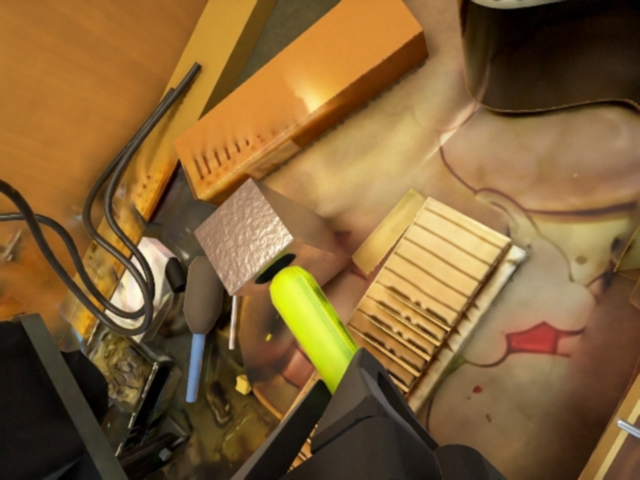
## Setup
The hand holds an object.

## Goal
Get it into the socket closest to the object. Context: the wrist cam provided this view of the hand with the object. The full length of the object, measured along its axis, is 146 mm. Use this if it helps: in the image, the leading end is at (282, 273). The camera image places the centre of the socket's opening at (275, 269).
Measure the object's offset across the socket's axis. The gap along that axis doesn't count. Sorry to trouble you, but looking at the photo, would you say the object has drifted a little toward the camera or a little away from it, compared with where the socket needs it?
away
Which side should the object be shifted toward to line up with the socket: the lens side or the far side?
the lens side
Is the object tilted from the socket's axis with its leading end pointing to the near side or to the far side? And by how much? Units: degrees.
Far side, 1°
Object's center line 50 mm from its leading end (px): (337, 357)
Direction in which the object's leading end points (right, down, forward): [-0.55, -0.74, 0.38]
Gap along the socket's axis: 2.4 mm
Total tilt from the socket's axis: 1°
